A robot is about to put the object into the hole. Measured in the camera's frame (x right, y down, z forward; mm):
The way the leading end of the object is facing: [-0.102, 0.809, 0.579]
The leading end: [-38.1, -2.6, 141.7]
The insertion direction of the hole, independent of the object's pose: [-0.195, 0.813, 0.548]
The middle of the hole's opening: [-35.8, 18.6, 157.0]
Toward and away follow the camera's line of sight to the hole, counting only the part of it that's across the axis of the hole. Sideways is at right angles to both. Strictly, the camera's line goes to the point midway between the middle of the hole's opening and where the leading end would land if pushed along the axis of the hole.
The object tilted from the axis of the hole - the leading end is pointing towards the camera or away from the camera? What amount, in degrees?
Away, 1°
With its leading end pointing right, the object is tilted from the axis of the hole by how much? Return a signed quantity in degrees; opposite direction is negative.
6
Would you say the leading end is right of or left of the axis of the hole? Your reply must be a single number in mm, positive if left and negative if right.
7.3
